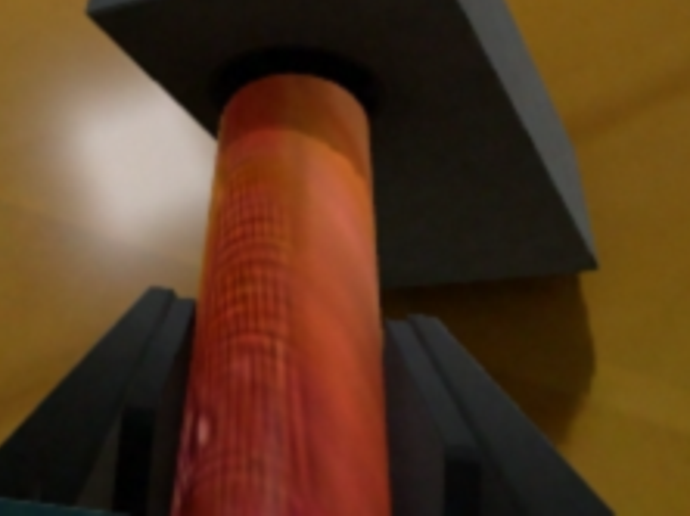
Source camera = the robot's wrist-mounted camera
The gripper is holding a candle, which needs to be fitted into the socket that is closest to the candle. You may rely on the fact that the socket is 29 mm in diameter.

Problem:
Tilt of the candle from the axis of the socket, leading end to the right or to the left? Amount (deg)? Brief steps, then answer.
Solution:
Leading end at x=294, y=125
50 mm back along its center line: x=287, y=427
If it were straight, that would be at x=280, y=456
The difference has a component of 5.3 px to the right
At about 7.65 px/mm, that's 5.3 / 7.65 = 0.7 mm
Its tail end leans asin(0.7 / 50) = 1° that way, so its leading end points to the left
Answer: left, 1°
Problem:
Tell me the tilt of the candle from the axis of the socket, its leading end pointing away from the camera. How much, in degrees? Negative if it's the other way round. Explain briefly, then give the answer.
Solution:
If it were straight, the candle would be seen about 61° from end-on
It's seen about 48° from end-on
Its tail end leans 61 - 48 = 13° nearer to the camera, so its leading end points further from the camera
Answer: +13
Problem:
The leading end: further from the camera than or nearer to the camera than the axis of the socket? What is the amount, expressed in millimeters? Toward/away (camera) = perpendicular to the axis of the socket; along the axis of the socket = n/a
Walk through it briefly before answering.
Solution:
Leading end at x=294, y=125, socket at x=295, y=95
Gap along the axis ≈ 3.4 mm
Pushed straight in, it lands at x=294, y=108
Its miss has a component of 12.6 px further from the camera
Scale that way ≈ 2.93 px/mm
Offset = 12.6 / 2.93 = 4.3 mm
Answer: further, 4.3 mm
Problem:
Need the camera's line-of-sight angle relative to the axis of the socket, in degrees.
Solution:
59°
